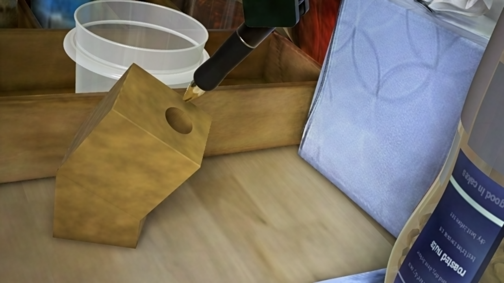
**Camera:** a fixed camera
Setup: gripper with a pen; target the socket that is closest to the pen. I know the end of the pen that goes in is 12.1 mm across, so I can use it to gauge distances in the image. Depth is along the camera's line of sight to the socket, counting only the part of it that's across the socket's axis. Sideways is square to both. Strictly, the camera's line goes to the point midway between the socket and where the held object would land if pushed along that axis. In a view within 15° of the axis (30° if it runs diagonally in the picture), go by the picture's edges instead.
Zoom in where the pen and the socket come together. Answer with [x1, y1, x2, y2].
[110, 40, 260, 190]
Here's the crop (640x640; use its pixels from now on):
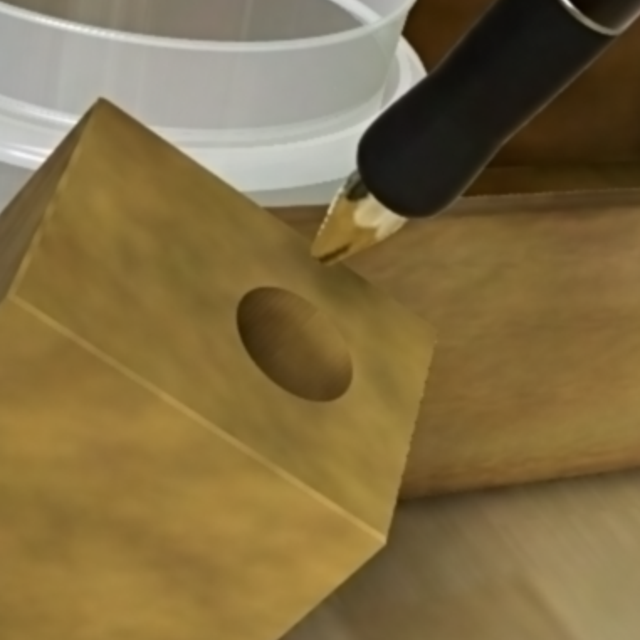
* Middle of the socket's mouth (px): x=295, y=343
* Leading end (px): x=320, y=256
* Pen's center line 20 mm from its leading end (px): x=428, y=147
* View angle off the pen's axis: 55°
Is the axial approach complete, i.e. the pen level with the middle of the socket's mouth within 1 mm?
No
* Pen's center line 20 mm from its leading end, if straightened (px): x=427, y=147
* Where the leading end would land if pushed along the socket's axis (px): x=264, y=313
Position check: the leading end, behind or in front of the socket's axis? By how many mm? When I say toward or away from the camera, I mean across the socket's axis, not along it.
Behind, 0.1 mm
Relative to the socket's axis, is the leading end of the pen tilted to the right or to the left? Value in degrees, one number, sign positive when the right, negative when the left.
0
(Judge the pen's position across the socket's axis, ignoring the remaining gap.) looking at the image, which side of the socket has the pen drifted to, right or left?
left
